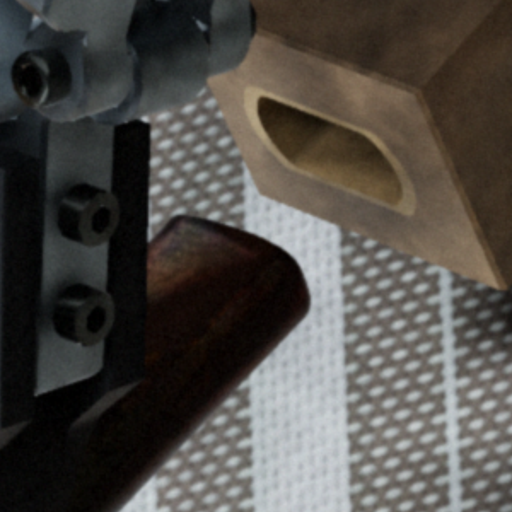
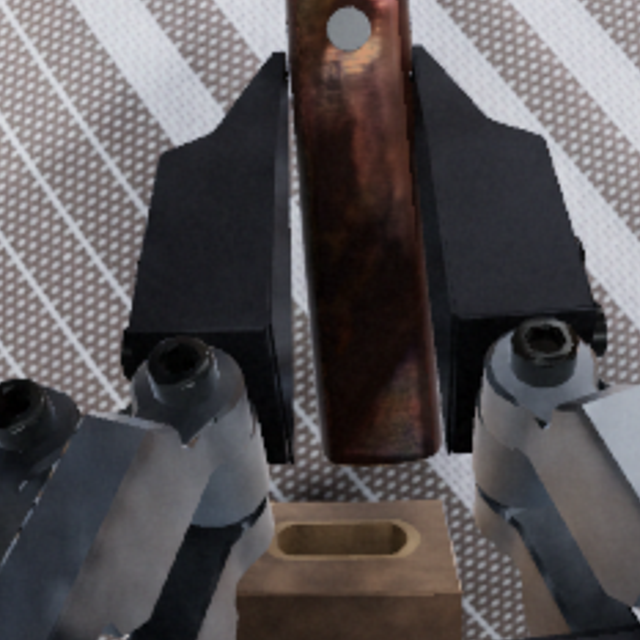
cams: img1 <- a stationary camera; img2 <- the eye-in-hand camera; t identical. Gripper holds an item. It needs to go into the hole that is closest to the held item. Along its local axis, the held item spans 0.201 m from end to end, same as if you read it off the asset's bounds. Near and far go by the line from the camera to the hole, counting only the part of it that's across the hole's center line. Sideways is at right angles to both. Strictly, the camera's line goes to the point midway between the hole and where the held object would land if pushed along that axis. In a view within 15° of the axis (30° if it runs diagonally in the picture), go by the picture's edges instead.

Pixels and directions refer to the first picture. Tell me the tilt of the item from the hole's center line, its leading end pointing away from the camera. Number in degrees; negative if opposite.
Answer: +6

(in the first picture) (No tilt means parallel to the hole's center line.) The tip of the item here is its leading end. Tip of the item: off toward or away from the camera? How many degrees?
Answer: Away, 6°

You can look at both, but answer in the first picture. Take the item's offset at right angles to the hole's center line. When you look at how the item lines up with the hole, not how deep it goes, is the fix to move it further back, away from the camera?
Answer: No

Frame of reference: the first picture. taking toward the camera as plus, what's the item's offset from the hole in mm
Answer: -11 mm
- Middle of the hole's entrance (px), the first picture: (329, 150)
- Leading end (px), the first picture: (253, 251)
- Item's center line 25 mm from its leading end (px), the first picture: (102, 412)
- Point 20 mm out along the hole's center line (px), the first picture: (206, 287)
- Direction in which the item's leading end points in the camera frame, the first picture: [0.58, -0.63, 0.51]
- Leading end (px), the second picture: (382, 458)
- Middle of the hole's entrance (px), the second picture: (341, 539)
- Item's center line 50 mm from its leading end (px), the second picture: (357, 127)
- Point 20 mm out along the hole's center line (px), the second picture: (336, 411)
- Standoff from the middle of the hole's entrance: 0.9 cm
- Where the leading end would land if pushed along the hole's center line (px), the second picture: (384, 513)
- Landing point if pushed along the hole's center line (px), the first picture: (309, 189)
